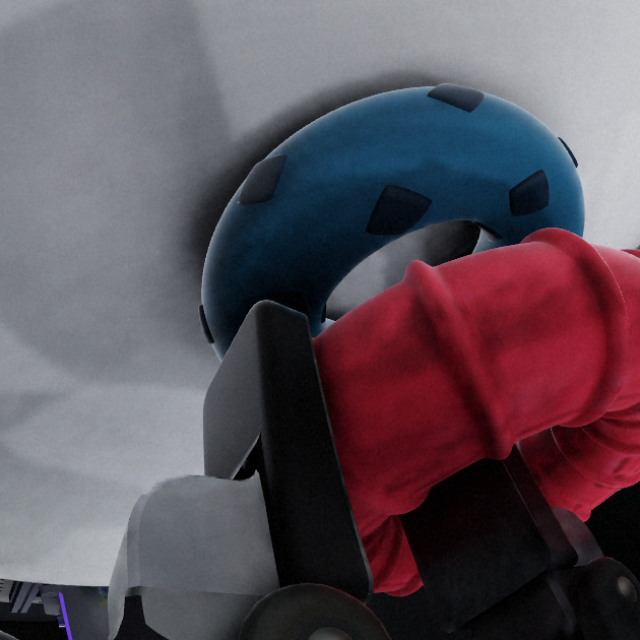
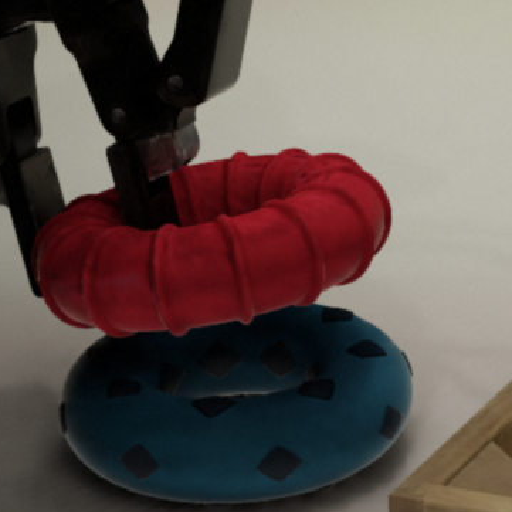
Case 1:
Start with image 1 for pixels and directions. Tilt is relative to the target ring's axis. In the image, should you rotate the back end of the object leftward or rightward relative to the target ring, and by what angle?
Rightward, 2°
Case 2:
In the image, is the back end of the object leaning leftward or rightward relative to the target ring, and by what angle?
Leftward, 2°
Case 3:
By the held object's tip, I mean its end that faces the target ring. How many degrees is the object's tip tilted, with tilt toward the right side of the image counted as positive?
2°
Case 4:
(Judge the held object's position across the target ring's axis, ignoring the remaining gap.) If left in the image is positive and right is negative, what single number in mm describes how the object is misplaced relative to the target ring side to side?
+3.4 mm
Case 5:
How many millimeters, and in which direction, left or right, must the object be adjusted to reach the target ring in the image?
3.4 mm, right
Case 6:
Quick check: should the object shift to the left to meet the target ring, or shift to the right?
It should shift to the right.
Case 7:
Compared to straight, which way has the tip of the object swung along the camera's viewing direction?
Away from the camera
